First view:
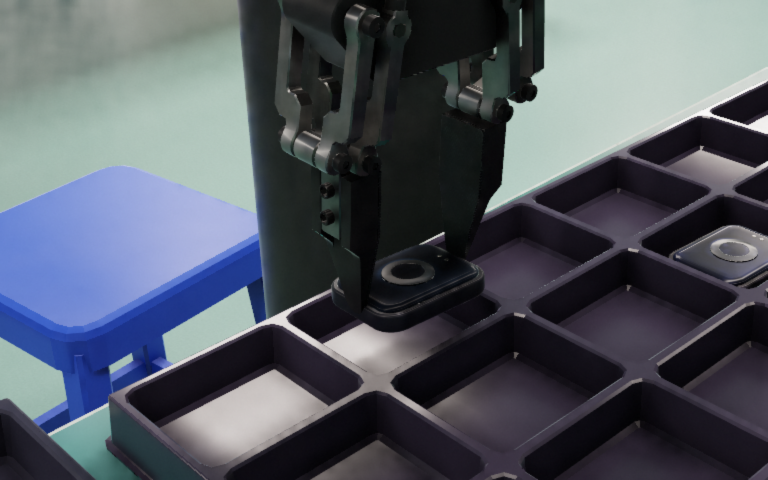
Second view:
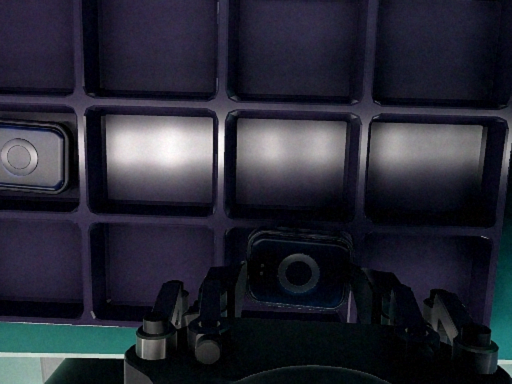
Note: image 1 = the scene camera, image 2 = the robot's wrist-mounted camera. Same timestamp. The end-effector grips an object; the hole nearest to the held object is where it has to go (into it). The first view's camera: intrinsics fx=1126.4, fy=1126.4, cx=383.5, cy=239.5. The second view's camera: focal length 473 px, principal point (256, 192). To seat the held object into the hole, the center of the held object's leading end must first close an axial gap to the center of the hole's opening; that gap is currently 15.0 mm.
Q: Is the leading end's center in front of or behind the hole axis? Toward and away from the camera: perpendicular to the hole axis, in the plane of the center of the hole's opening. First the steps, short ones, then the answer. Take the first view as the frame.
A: The first view: leading end at (408, 296), hole at (394, 311)
The second view: leading end at (297, 265), hole at (286, 280)
Let g be the gap along the axis, d the offset away from the first view's camera, and s the offset to the right in the first view
s ≈ 5.8 mm
In the first view it looks 5.6 mm out along the axis: 0.84 g + 0.54 d = 5.6
In the second view it looks 6.1 mm across the axis (right is positive): -0.75 d - 0.66 s = 6.1
Solving: g = 15.2 mm, d = -13.2 mm
Final answer: In front

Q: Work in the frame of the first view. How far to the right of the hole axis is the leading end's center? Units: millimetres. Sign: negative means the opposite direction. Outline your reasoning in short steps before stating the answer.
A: Leading end at (408, 296), hole at (394, 311)
Gap along the axis ≈ 15.0 mm
Pushed straight in, it lands at (409, 329)
Its miss has a component of 15.0 px to the right
Scale that way ≈ 2.59 px/mm
Offset = 15.0 / 2.59 = 5.8 mm
Final answer: 5.8

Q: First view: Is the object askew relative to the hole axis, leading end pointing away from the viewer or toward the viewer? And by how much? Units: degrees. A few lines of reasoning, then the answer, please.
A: If it were straight, the object would be seen about 58° from end-on
It's seen about 61° from end-on
Its rear end leans 61 - 58 = 3° away from the viewer, so its leading end points toward the viewer
Final answer: 3° toward

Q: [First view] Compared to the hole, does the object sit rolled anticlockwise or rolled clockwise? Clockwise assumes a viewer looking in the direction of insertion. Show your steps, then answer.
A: Across its leading end, its midline runs from (354, 320) to (459, 273)
Matched to the hole, that would run from (357, 321) to (456, 272)
So it's rolled about 3° clockwise
Final answer: Clockwise

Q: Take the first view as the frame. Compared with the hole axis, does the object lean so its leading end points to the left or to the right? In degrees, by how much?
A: 1° right
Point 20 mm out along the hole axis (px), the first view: (392, 267)
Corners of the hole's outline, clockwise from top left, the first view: (281, 317), (408, 255), (506, 306), (377, 378)
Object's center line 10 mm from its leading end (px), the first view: (407, 272)
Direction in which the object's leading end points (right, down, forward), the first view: [0.04, 0.89, 0.44]
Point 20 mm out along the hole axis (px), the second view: (287, 294)
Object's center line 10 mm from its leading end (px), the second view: (298, 273)
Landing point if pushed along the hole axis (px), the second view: (296, 255)
